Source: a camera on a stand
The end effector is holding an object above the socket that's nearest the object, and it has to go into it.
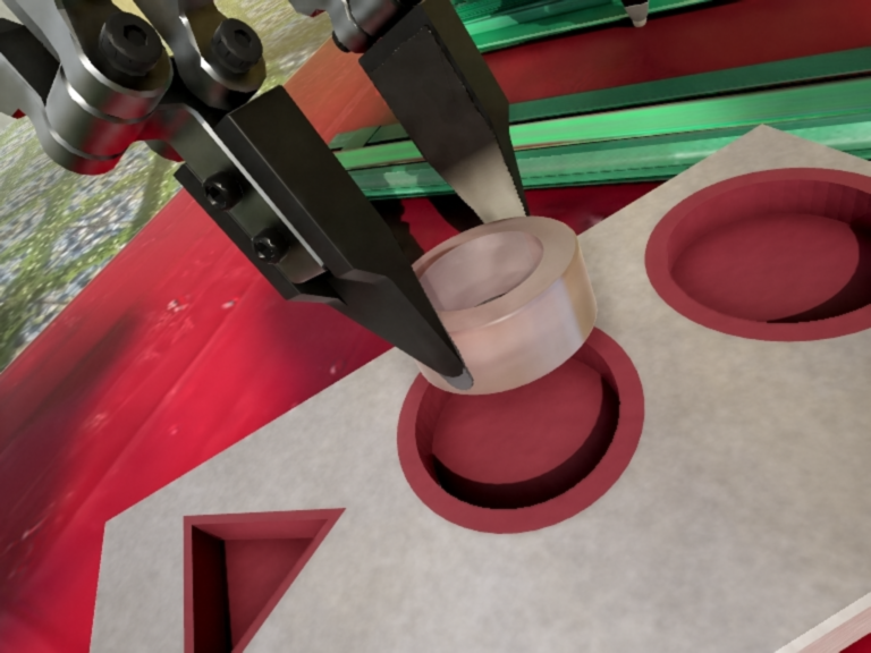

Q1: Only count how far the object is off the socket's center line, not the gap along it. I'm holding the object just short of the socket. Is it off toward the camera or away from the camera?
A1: It's off away from the camera.
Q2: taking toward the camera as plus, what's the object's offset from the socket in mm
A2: -17 mm
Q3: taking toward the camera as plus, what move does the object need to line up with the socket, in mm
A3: +17 mm
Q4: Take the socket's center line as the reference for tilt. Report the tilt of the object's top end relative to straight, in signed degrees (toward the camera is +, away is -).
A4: -11°
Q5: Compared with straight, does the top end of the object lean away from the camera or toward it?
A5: away
